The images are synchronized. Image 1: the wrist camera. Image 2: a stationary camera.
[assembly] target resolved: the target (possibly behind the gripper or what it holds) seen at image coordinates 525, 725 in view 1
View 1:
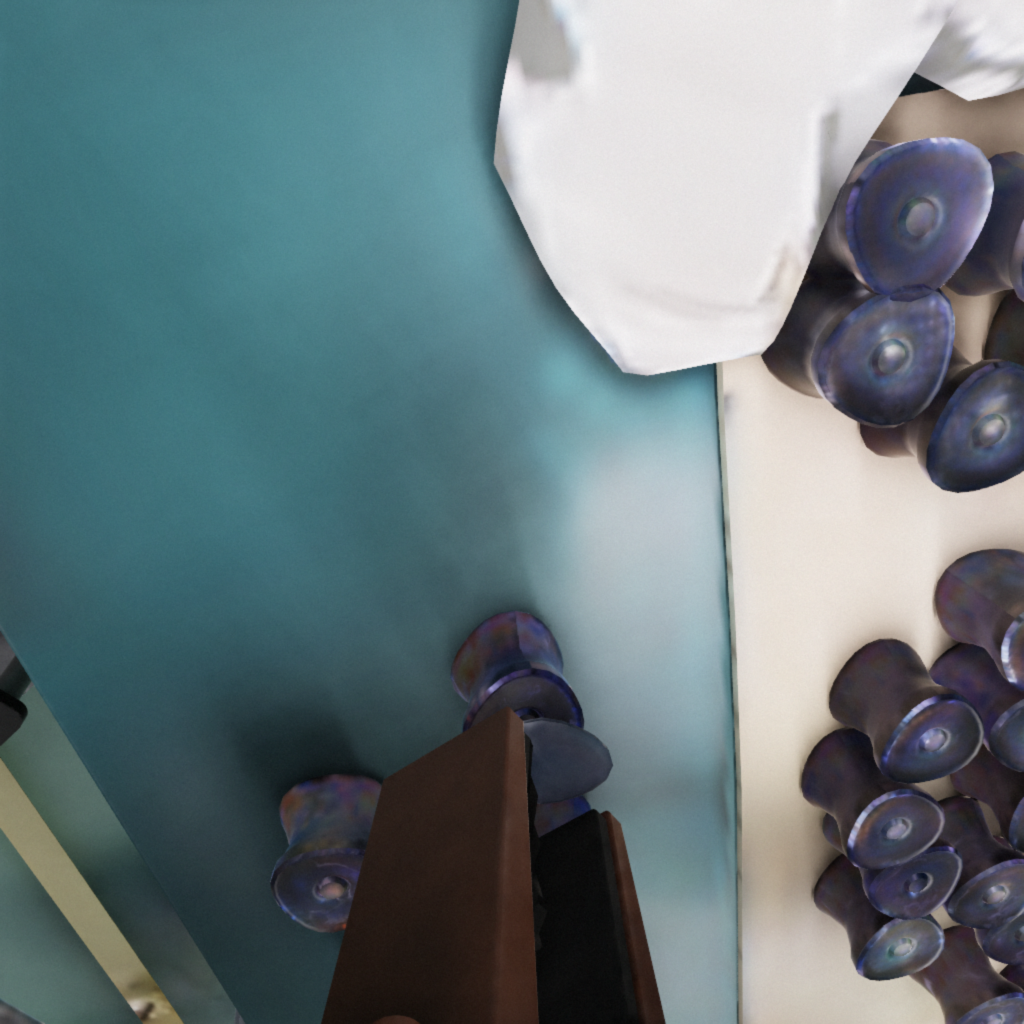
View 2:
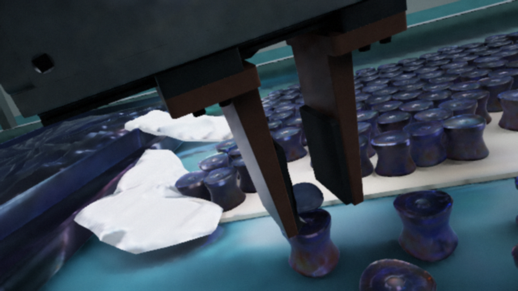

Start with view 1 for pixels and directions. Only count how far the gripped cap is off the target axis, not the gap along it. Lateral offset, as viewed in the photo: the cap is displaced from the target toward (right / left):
Right
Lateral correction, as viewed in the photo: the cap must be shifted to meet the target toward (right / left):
Left
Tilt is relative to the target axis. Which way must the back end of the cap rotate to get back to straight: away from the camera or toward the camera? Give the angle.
Toward the camera, 2°
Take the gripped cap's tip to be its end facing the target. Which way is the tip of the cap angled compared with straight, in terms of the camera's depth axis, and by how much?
Toward the camera, 2°
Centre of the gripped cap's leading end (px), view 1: [551, 759]
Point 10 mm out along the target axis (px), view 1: [535, 763]
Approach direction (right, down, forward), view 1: [-0.16, -0.41, 0.90]
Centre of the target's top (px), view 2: [305, 221]
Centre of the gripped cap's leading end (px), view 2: [301, 198]
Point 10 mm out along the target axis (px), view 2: [300, 201]
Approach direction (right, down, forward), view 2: [0.25, 0.92, 0.30]
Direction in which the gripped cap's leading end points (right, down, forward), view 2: [0.22, 0.84, 0.50]
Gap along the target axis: 10 mm
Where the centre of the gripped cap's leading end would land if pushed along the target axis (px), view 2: [306, 218]
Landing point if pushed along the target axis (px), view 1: [540, 722]
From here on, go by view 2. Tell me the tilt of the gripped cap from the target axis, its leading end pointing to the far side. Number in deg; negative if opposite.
12
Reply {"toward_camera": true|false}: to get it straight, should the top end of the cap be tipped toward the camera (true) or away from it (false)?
{"toward_camera": false}
